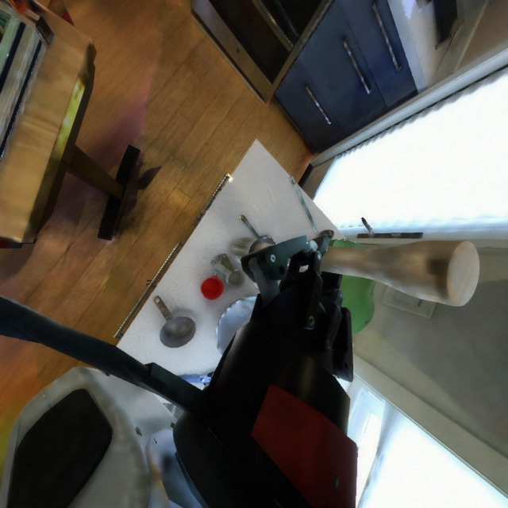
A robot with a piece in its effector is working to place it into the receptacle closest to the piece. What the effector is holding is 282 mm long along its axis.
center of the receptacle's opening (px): (264, 254)
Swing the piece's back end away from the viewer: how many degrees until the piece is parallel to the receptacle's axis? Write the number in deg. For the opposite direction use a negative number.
6
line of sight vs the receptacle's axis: 30°
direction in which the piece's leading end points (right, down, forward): [-0.34, -0.06, 0.94]
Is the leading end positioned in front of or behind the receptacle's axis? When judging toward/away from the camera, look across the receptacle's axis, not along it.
in front
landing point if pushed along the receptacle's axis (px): (261, 251)
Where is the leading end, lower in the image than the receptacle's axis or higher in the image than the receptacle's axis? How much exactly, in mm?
Unclear from this view: probably between 13.0 mm higher and 3.0 mm higher. I'd look again from closer, or from another side.
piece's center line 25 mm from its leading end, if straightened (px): (268, 252)
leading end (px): (262, 251)
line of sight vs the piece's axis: 23°
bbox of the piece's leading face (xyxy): [253, 242, 270, 260]
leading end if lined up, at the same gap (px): (265, 254)
